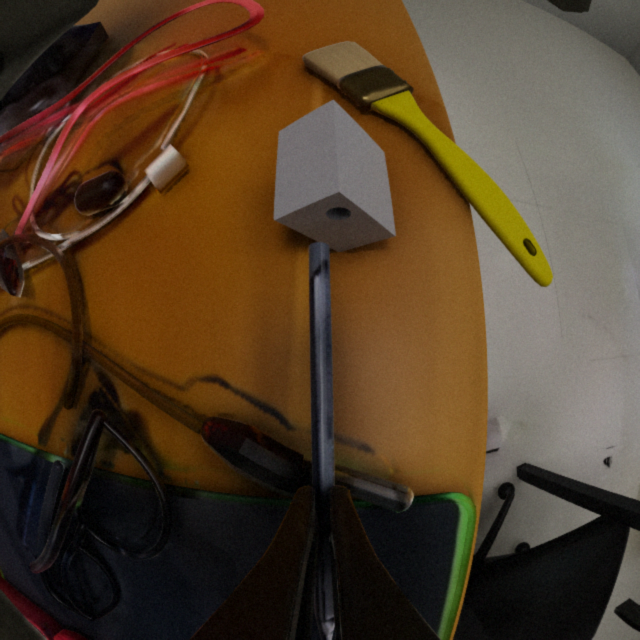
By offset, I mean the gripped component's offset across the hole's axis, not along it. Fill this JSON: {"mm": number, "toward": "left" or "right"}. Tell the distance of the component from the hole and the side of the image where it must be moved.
{"mm": 7.0, "toward": "right"}
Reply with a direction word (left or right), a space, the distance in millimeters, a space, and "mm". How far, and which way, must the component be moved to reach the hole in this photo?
right 7.0 mm
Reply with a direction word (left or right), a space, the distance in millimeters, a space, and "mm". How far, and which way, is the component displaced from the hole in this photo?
left 7.0 mm
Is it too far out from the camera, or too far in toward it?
Too far out from the camera, 5.2 mm.
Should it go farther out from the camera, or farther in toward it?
Farther in toward the camera, 5.2 mm.
